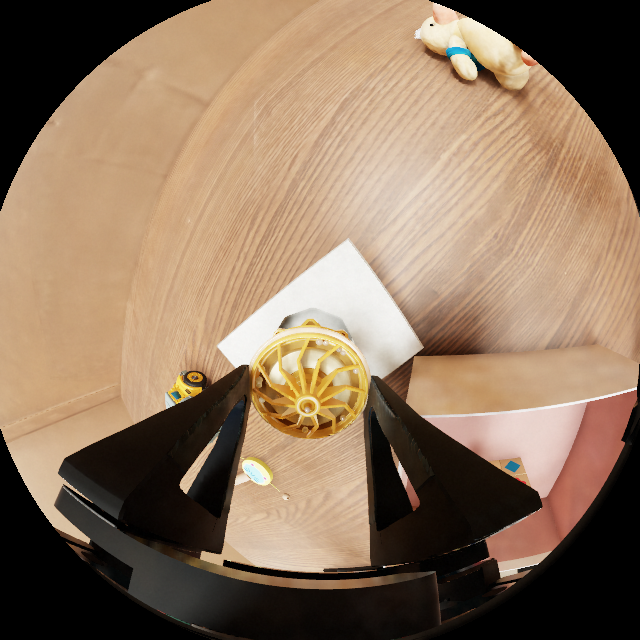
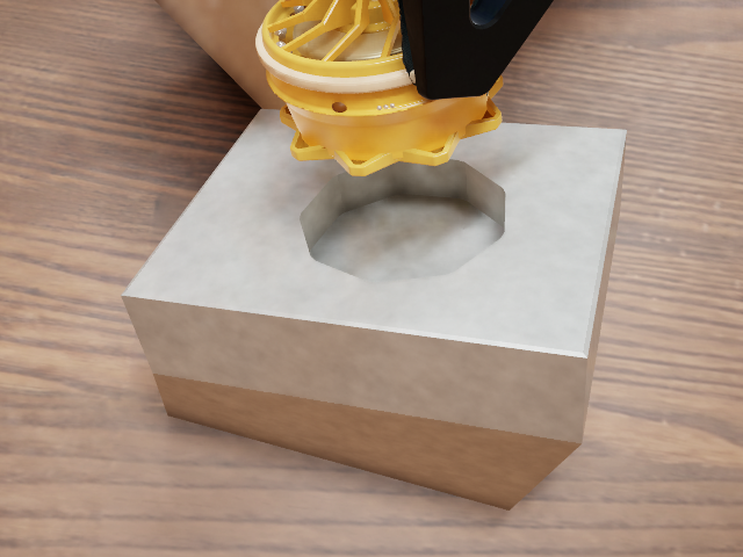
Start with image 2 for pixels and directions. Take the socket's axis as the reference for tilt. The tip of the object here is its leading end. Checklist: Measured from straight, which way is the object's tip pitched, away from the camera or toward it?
The tip is pitched 2° away from the camera.
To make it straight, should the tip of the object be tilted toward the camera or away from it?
The tip should be tilted 2° toward the camera.
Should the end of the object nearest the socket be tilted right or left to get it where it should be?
left
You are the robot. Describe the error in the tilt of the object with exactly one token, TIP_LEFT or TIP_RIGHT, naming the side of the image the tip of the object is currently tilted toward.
TIP_RIGHT
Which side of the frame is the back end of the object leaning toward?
Left
